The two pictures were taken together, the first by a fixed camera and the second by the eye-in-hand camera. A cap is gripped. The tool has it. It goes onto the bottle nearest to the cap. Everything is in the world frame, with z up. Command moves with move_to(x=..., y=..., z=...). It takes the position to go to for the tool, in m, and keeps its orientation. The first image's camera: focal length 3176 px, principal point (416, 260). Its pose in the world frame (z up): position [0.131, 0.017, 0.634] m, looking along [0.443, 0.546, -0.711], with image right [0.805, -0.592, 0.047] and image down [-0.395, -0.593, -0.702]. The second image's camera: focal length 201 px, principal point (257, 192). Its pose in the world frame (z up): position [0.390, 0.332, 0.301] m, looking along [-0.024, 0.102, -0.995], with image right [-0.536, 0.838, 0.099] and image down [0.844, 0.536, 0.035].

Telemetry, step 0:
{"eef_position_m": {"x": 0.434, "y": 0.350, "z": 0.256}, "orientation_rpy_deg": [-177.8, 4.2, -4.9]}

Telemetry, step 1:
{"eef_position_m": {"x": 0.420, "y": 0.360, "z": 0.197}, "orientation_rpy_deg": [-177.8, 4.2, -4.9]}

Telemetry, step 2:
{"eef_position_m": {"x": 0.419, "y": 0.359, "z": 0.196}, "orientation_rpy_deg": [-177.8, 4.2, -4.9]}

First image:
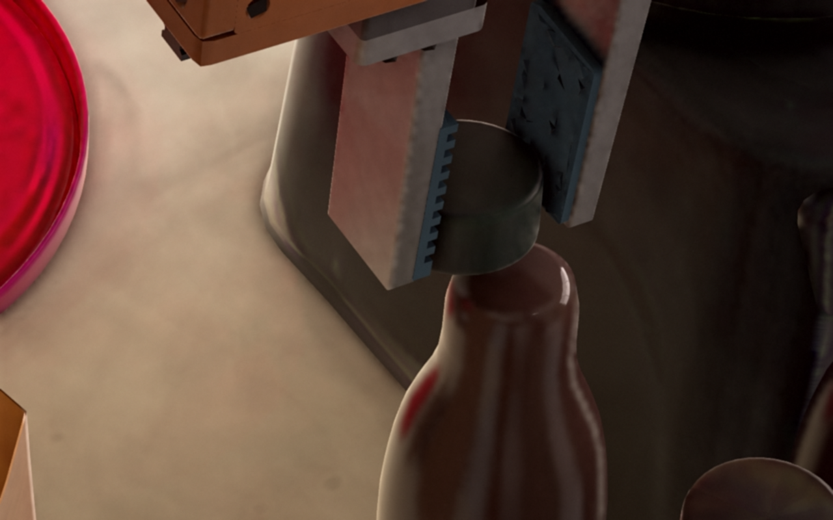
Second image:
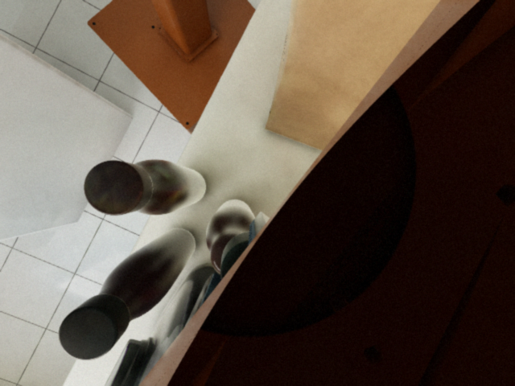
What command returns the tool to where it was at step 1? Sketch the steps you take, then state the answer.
Now at {"x": 0.419, "y": 0.359, "z": 0.196}
Move by {"x": 0.001, "y": 0.001, "z": 0.001}
x: 0.419 + 0.001 = 0.420
y: 0.359 + 0.001 = 0.360
z: 0.196 + 0.001 = 0.197
Answer: move_to(x=0.420, y=0.360, z=0.197)

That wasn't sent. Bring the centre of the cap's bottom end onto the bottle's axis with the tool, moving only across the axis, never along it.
move_to(x=0.429, y=0.352, z=0.196)
